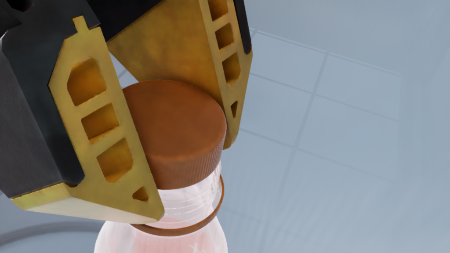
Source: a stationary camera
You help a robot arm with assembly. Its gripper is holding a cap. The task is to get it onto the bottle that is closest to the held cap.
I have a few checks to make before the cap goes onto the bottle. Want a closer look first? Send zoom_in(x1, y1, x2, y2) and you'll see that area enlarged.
zoom_in(40, 23, 270, 253)
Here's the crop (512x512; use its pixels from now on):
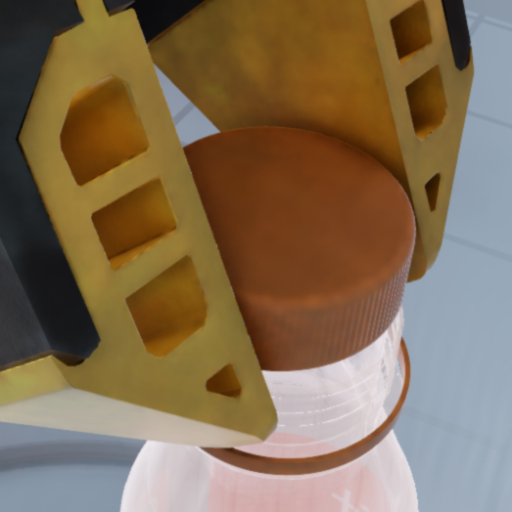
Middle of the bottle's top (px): (293, 305)
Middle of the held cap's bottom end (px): (275, 269)
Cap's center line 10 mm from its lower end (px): (280, 222)
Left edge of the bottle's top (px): (177, 296)
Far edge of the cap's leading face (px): (283, 186)
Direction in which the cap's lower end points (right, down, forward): [-0.17, 0.73, 0.66]
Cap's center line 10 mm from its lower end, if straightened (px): (279, 221)
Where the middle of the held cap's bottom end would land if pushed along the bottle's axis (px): (274, 285)

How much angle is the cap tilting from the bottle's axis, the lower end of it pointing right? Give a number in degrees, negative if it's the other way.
-1

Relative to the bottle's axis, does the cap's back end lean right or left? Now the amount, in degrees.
Right, 1 degree

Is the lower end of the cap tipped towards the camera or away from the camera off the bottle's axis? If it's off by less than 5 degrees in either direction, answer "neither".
neither

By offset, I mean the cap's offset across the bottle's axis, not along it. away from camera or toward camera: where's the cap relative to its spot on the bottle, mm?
away from camera, 4 mm
